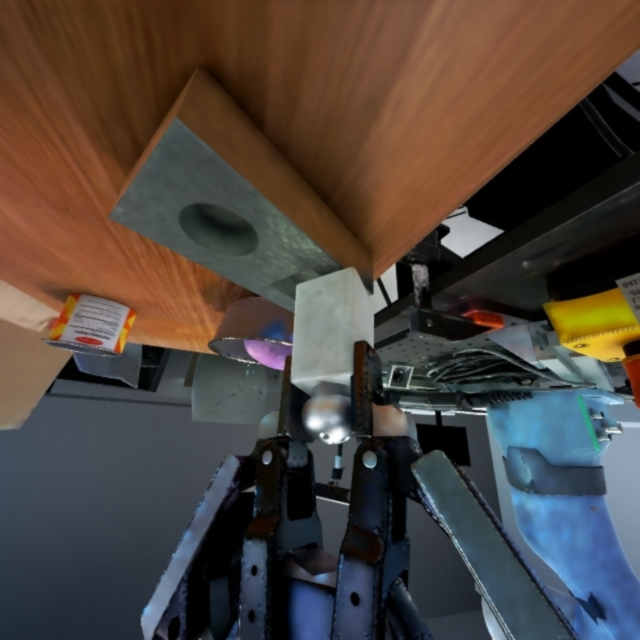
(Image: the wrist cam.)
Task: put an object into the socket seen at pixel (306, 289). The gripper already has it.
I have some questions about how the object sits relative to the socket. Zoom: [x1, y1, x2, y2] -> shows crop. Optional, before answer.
[140, 160, 510, 530]
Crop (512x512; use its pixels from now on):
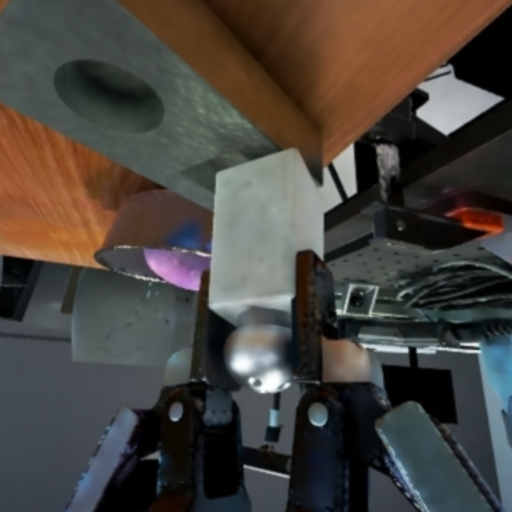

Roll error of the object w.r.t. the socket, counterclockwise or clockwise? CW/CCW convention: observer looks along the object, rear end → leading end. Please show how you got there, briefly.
Across its leading end, its midline runs from (235, 197) to (312, 175)
Matched to the socket, that would run from (239, 201) to (309, 171)
So it's rolled about 10° clockwise
Final answer: clockwise

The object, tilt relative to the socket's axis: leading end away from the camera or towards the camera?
away

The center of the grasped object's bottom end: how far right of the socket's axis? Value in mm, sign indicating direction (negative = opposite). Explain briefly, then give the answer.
Leading end at (271, 187), socket at (230, 178)
Gap along the axis ≈ 11.1 mm
Pushed straight in, it lands at (273, 164)
Its miss has a component of 41.2 px right
Scale that way ≈ 2.19 px/mm
Offset = 41.2 / 2.19 = 18.8 mm
Final answer: 18.8

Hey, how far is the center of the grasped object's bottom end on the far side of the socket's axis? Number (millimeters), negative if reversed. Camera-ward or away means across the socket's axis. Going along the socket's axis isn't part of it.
-16.2

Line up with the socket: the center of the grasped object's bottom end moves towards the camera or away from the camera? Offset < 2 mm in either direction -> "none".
away

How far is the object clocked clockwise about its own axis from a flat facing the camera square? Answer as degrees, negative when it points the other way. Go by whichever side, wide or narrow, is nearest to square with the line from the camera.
-25
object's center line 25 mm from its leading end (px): (270, 236)
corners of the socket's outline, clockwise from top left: (177, 172), (235, 149), (282, 185), (227, 200)
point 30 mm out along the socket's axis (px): (224, 238)
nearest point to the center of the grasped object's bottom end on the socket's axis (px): (228, 199)
